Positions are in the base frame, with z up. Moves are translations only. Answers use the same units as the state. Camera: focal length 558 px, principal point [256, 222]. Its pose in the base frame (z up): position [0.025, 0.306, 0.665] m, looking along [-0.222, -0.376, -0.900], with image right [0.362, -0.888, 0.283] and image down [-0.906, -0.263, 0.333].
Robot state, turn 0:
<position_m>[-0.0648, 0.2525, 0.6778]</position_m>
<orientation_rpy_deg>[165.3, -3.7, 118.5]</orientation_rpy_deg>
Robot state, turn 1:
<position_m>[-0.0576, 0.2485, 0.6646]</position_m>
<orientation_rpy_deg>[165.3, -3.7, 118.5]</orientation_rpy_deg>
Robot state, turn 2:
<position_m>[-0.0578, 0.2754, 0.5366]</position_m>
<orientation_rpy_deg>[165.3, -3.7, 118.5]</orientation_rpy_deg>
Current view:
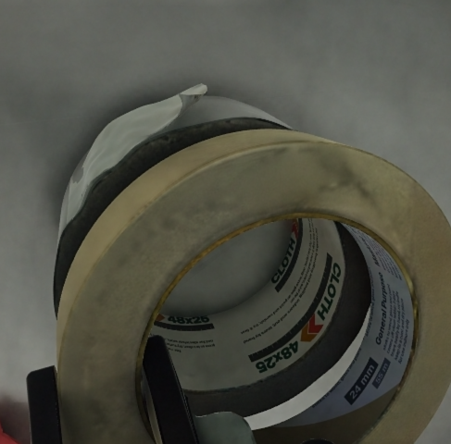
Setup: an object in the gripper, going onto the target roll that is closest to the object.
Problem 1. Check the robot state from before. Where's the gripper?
[-0.0578, 0.2754, 0.5366]
